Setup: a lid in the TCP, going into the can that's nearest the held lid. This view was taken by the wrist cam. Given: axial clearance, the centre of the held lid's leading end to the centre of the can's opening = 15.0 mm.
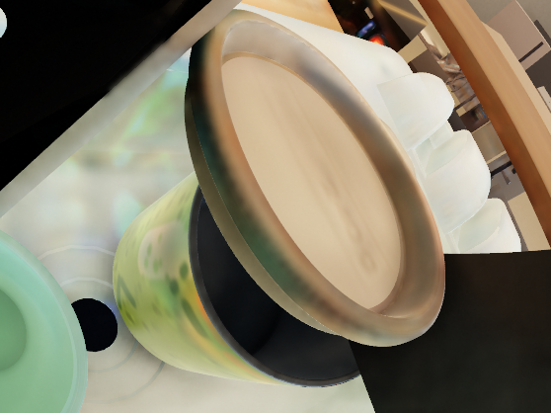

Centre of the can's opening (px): [322, 248]
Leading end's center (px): [315, 175]
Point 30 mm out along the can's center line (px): [437, 198]
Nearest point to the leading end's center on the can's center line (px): [374, 228]
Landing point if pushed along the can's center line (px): [267, 202]
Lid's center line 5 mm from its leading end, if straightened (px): [334, 164]
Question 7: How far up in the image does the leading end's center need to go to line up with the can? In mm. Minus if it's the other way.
-14
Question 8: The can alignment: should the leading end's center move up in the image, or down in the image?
Down
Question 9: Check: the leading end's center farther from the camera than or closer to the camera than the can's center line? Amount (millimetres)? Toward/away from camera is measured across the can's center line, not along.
9 mm closer
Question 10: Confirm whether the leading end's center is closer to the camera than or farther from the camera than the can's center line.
Closer
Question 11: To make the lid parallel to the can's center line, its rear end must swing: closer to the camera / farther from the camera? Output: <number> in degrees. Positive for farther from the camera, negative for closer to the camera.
-14
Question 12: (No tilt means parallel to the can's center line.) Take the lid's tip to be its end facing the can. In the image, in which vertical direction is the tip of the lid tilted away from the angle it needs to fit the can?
Down
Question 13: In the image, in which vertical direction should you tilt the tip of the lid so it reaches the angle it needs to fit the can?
Up
